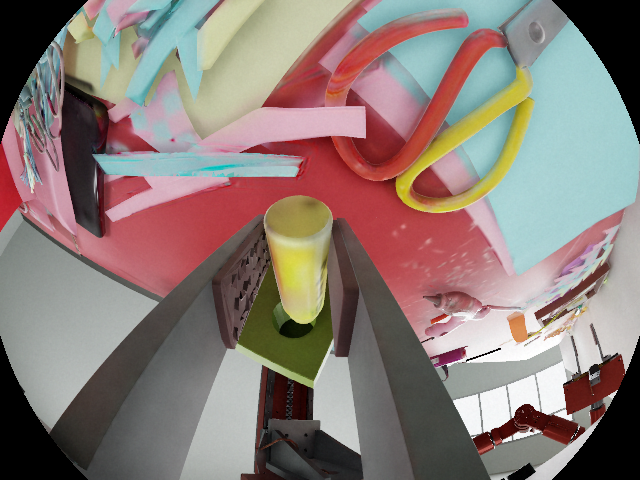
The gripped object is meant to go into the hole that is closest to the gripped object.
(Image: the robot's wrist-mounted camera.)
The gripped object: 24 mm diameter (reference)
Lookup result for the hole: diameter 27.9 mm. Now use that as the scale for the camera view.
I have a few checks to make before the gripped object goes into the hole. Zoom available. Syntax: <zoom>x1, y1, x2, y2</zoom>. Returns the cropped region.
<zoom>220, 230, 370, 380</zoom>
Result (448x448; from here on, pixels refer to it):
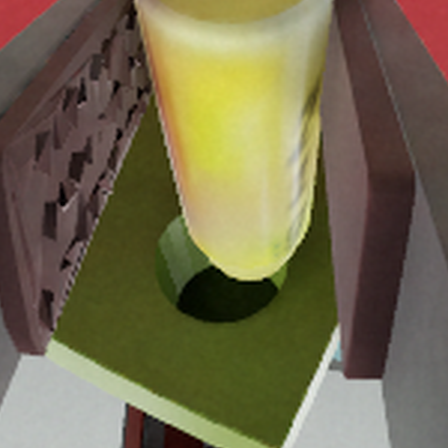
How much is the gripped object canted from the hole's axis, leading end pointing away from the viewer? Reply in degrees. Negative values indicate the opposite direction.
0
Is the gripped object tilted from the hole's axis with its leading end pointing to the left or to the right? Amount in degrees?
0 deg
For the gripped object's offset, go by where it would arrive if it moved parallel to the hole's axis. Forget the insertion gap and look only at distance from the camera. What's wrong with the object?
Too far from the camera.
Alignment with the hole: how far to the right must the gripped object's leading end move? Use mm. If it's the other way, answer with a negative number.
-7
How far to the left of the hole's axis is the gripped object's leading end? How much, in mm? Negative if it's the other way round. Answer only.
-7
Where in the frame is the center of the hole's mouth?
(220, 260)
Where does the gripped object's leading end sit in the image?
(249, 243)
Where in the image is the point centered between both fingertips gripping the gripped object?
(240, 30)
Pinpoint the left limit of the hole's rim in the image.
(154, 267)
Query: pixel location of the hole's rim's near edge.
(228, 323)
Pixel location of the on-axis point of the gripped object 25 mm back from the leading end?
(246, 189)
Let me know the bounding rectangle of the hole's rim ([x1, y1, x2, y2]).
[154, 201, 287, 323]
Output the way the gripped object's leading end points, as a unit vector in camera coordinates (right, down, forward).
[-0.03, 0.65, 0.76]
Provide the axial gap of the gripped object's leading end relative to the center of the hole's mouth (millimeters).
0
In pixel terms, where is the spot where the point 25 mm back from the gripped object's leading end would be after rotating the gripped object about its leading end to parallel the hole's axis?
(245, 188)
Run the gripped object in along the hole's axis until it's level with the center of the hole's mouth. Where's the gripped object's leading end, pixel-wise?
(249, 243)
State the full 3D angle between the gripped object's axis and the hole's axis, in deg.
0
